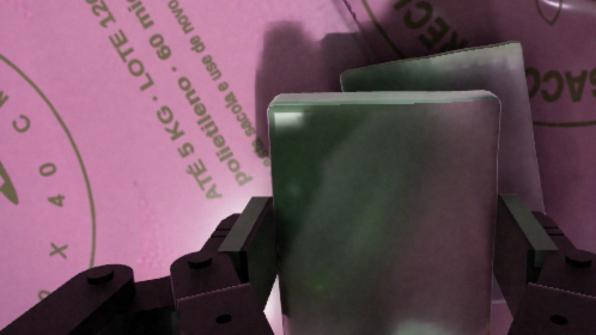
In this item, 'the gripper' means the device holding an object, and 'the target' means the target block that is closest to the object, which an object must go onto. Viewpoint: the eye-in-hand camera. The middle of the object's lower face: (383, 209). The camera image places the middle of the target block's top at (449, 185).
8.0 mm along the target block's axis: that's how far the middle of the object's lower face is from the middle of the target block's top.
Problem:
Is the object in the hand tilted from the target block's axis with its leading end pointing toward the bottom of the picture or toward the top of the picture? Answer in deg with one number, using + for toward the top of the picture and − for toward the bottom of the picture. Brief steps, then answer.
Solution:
Leading end at (383, 209)
10 mm back along its center line: (384, 225)
If it were straight, that would be at (384, 219)
The difference has a component of 5.8 px toward the bottom of the picture
At about 3.54 px/mm, that's 5.8 / 3.54 = 1.6 mm
Its rear end leans asin(1.6 / 10) = 9° that way, so its leading end points toward the top of the picture
Answer: 9
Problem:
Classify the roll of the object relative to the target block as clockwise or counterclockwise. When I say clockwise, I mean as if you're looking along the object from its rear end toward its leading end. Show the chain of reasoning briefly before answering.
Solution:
Across its leading end, its midline runs from (282, 211) to (486, 208)
Matched to the target block, that would run from (284, 223) to (485, 195)
So it's rolled about 8° clockwise
Answer: Clockwise
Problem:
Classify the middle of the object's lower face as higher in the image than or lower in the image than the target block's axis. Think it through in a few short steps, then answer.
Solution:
Leading end at (383, 209), target block at (449, 185)
Gap along the axis ≈ 8.0 mm
Pushed straight on, it lands at (383, 203)
Its miss has a component of 18.5 px toward the bottom of the picture
Scale that way ≈ 3.19 px/mm
Offset = 18.5 / 3.19 = 5.8 mm
Answer: Lower
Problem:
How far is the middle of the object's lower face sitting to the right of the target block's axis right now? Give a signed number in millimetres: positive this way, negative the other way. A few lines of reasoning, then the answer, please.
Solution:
Leading end at (383, 209), target block at (449, 185)
Gap along the axis ≈ 8.0 mm
Pushed straight on, it lands at (383, 203)
Its miss has a component of 65.9 px left
Scale that way ≈ 3.26 px/mm
Offset = 65.9 / 3.26 = 20.2 mm
Answer: -20.2
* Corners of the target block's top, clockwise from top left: (338, 71), (522, 39), (558, 297), (380, 321)
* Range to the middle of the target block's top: 16.5 cm
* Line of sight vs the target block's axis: 15 degrees
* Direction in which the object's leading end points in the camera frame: [0.05, -0.25, 0.97]
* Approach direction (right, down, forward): [0.05, -0.09, 0.99]
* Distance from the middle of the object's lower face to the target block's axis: 21.0 mm
